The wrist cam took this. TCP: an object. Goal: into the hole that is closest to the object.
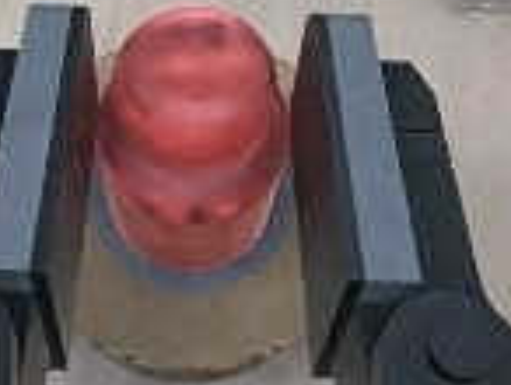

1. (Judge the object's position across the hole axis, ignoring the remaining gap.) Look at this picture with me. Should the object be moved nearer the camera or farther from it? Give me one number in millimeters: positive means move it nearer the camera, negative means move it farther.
-2 mm
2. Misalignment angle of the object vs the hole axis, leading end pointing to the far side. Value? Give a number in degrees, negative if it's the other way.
0
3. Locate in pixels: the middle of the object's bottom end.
[190, 194]
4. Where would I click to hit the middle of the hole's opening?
[190, 189]
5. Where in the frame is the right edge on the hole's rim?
[275, 191]
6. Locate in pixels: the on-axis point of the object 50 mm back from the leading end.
[195, 75]
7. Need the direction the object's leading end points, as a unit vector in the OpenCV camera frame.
[0.00, 0.35, 0.94]
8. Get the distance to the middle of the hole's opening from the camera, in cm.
15.1 cm
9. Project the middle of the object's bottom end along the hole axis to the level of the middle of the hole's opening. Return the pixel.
[190, 198]
